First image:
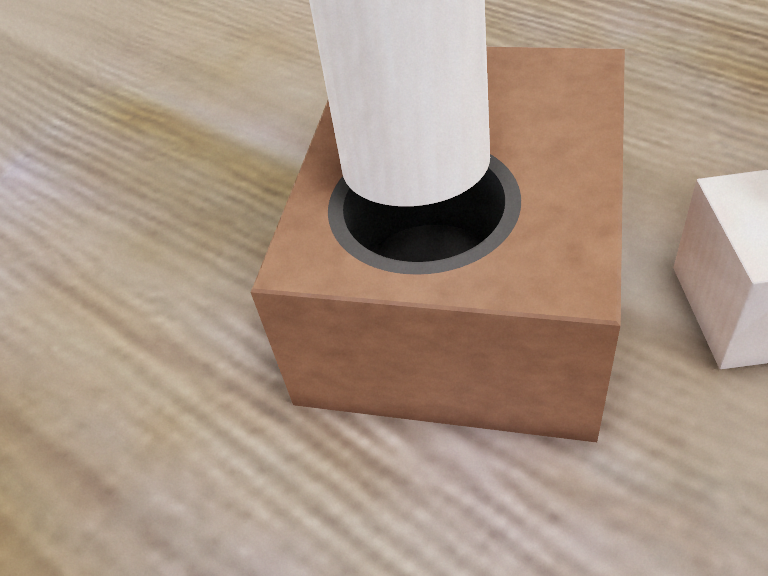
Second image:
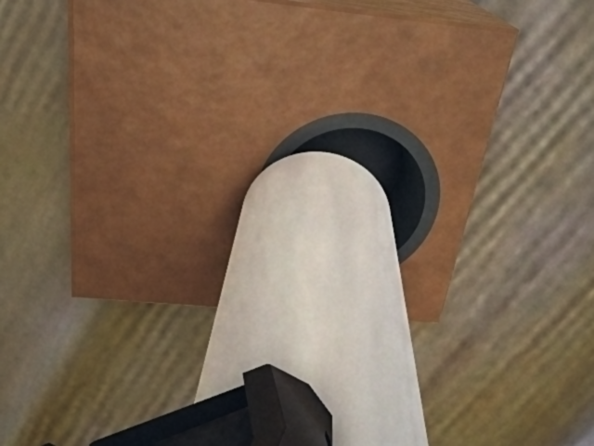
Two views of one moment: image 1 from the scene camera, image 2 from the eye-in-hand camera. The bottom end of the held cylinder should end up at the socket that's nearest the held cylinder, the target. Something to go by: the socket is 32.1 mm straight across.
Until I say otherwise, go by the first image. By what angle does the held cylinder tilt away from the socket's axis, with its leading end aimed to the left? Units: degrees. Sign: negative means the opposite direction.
0
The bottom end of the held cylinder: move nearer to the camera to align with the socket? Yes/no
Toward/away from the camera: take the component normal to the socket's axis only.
yes
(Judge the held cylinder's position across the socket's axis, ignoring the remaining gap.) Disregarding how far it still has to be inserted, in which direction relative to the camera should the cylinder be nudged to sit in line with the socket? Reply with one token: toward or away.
toward
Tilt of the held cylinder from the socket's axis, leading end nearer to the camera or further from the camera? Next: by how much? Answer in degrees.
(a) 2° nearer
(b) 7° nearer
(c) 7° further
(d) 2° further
b
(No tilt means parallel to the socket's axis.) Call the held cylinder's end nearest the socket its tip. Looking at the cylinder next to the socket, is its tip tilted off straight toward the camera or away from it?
Its tip is tilted off toward the camera.
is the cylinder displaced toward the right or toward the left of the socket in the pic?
toward the left
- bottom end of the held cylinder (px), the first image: (415, 161)
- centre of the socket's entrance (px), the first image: (423, 201)
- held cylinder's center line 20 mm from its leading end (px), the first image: (405, 70)
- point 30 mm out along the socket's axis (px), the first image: (410, 72)
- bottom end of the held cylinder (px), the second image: (315, 220)
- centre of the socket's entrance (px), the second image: (347, 202)
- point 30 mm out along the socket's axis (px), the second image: (372, 280)
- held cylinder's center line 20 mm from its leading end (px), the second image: (313, 274)
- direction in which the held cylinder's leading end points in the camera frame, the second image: [0.04, -0.47, 0.88]
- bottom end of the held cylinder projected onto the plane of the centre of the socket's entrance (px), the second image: (313, 210)
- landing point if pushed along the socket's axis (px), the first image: (417, 178)
